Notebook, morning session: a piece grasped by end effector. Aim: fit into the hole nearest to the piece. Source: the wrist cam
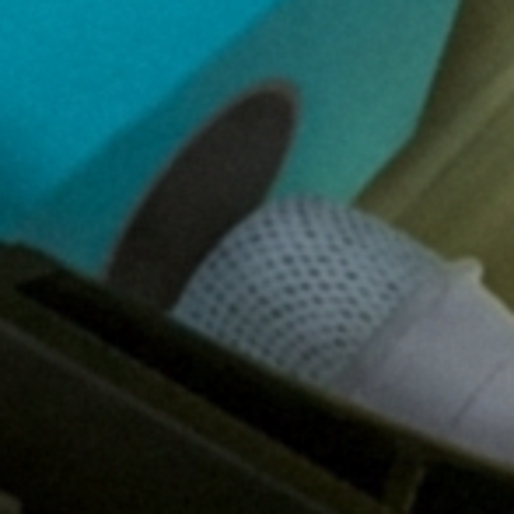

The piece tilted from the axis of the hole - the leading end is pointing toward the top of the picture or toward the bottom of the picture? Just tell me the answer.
up
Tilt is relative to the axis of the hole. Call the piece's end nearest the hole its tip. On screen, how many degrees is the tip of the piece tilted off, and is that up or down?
2°, up
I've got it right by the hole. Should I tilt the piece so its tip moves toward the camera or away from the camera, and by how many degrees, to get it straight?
Tip toward the camera, 4°
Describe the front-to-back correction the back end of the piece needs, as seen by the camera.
Leaning away from the camera
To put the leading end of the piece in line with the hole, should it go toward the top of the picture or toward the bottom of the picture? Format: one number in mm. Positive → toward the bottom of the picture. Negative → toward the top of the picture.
-5.0
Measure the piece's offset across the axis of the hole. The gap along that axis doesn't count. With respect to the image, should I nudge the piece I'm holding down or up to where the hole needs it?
up
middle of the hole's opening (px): (203, 214)
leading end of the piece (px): (229, 269)
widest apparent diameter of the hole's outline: 293 px
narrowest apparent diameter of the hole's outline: 97 px
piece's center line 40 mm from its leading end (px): (419, 415)
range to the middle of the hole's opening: 17.9 cm
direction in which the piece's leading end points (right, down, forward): [-0.80, -0.60, 0.08]
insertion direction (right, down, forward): [-0.82, -0.58, 0.01]
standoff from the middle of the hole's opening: 8.5 mm
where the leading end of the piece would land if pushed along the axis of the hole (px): (188, 240)
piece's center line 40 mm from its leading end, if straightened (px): (426, 409)
